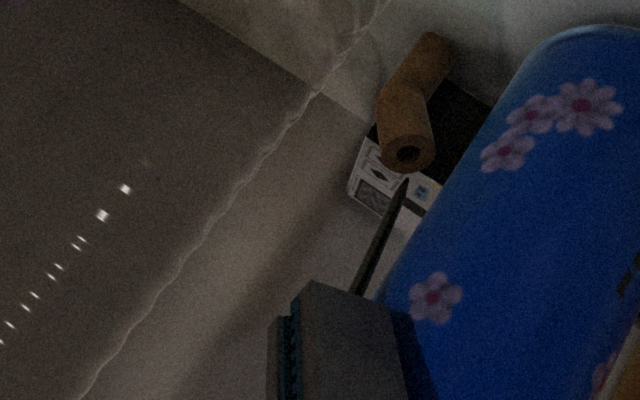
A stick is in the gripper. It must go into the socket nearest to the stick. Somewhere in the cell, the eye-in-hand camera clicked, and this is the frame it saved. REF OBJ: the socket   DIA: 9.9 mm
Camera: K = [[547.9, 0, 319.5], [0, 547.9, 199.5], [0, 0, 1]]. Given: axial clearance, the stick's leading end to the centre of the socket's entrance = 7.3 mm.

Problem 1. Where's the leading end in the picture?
(407, 178)

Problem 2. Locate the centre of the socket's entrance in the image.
(408, 154)

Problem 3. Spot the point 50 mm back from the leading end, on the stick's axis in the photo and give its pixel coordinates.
(378, 242)

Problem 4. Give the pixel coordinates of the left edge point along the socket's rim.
(396, 157)

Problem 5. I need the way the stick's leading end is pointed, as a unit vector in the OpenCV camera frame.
[0.32, -0.45, 0.84]

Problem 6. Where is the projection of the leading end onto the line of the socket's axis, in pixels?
(410, 167)

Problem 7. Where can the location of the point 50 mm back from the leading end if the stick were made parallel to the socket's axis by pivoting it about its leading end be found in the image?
(426, 284)

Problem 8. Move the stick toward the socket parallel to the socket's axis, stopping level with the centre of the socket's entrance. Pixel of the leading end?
(405, 165)

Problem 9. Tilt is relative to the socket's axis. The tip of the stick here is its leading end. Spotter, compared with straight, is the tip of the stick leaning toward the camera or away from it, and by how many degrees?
Away from the camera, 23.7°

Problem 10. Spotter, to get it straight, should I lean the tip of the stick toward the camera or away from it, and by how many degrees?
Toward the camera, 23.7°

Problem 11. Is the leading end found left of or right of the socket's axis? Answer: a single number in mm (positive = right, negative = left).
-1.9

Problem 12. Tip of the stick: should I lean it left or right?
Left.

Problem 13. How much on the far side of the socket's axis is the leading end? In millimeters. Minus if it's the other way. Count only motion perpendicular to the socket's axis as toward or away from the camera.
5.5

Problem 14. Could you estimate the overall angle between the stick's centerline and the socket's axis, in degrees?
27.4°
